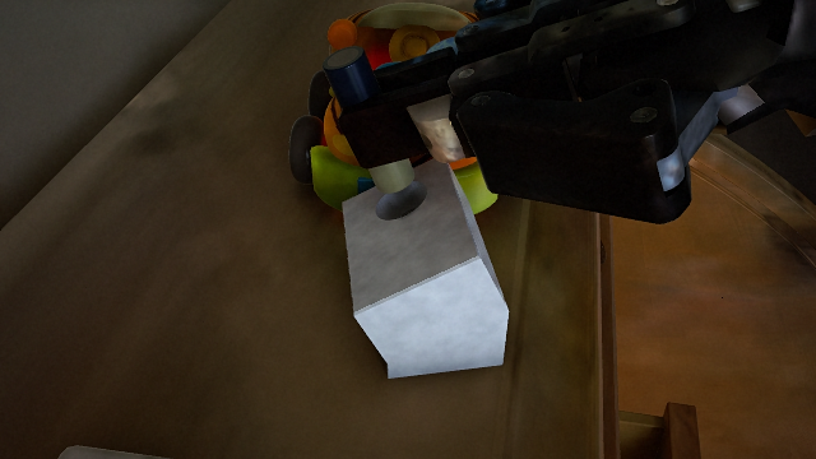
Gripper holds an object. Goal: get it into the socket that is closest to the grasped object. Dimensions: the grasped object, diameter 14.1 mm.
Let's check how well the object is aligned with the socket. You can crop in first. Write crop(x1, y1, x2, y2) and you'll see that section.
crop(260, 60, 510, 310)
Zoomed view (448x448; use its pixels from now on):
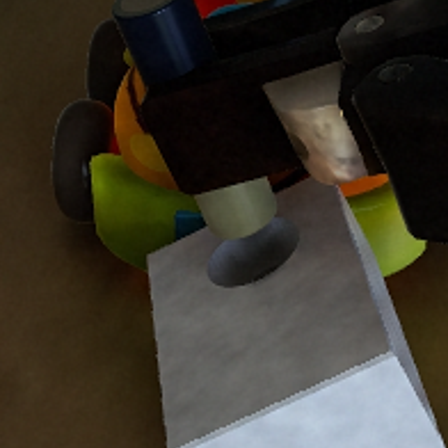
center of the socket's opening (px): (253, 251)
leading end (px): (245, 221)
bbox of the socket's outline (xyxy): [207, 217, 300, 287]
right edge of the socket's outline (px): (297, 225)
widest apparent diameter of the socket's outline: 103 px
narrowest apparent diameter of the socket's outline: 53 px
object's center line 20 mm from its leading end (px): (209, 138)
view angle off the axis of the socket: 59°
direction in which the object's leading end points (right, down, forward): [0.32, 0.73, 0.60]
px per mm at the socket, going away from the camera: 2.7
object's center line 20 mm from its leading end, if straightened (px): (198, 140)
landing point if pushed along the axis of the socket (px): (251, 231)
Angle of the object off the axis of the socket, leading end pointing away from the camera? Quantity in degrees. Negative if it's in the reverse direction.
4
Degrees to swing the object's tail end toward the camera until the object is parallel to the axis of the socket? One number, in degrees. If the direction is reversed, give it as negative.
-4
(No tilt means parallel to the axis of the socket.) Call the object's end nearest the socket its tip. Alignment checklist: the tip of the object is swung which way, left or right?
left
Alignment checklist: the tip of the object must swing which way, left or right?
right
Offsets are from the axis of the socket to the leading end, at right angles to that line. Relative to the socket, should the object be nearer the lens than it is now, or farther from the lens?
Nearer
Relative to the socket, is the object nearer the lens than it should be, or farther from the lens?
Farther
